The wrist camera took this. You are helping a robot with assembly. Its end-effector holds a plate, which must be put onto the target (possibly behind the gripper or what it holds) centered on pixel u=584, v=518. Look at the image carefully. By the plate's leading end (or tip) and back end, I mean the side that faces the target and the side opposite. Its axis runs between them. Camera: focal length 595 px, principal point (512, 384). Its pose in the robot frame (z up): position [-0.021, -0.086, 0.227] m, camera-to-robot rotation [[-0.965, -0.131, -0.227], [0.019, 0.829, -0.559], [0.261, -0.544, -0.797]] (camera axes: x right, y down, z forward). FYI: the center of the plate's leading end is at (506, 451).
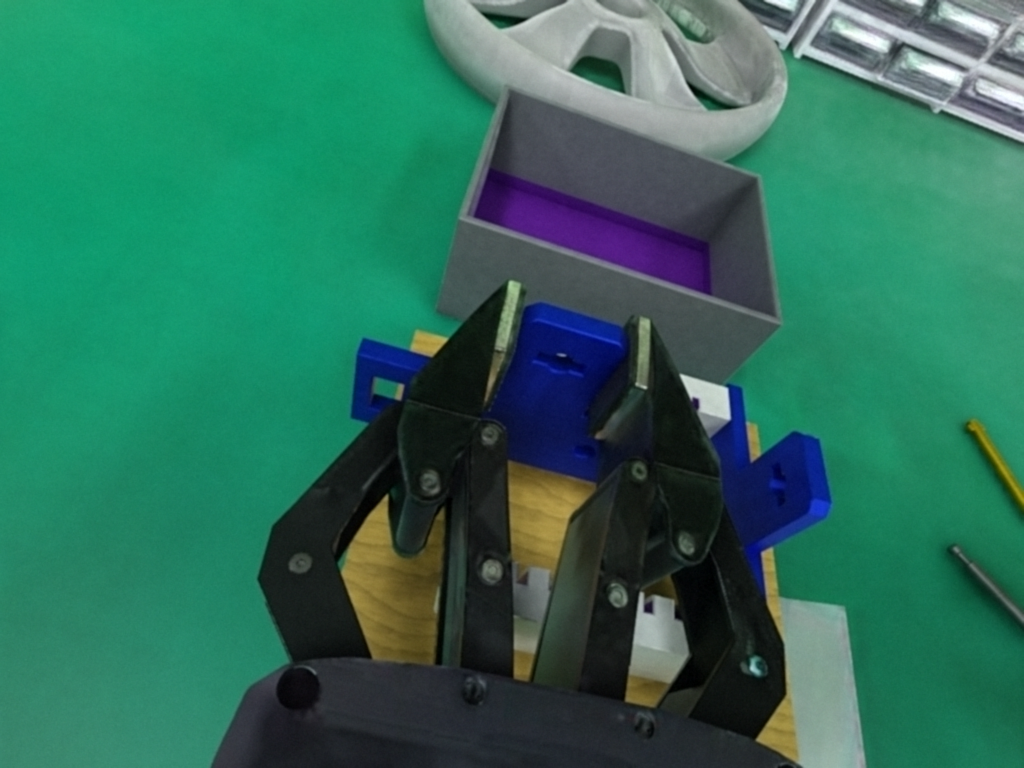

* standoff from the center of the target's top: 21.7 mm
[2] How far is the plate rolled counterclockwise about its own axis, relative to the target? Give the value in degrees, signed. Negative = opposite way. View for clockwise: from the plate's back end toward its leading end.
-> -0.5
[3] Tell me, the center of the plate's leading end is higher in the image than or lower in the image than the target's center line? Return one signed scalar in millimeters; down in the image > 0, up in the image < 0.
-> -10.6
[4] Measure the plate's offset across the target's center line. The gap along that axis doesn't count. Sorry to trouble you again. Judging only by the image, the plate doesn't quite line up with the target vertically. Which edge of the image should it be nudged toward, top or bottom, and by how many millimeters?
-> Bottom, 10.6 mm
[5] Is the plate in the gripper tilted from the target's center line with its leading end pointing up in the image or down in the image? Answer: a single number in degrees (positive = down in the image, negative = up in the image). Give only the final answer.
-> 0.3
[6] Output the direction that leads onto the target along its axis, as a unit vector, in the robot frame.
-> [0.00, 0.00, -1.00]
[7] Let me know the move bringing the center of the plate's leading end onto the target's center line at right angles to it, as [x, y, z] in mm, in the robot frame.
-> [-33.6, 11.3, 0.0]
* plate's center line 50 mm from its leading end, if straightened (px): (557, 362)
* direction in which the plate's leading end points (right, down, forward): [-0.27, 0.55, 0.79]
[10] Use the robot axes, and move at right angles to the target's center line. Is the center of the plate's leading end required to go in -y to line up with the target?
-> no
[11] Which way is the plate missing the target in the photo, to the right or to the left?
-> It's missing it to the left.
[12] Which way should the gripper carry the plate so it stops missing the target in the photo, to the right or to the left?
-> It should carry it to the right.
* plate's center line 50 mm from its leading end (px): (557, 362)
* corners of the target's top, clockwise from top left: (415, 328), (757, 423), (801, 763), (310, 666)
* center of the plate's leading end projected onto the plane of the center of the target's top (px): (491, 479)
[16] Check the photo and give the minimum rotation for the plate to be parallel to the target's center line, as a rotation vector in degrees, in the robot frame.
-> [0, 0, 0]
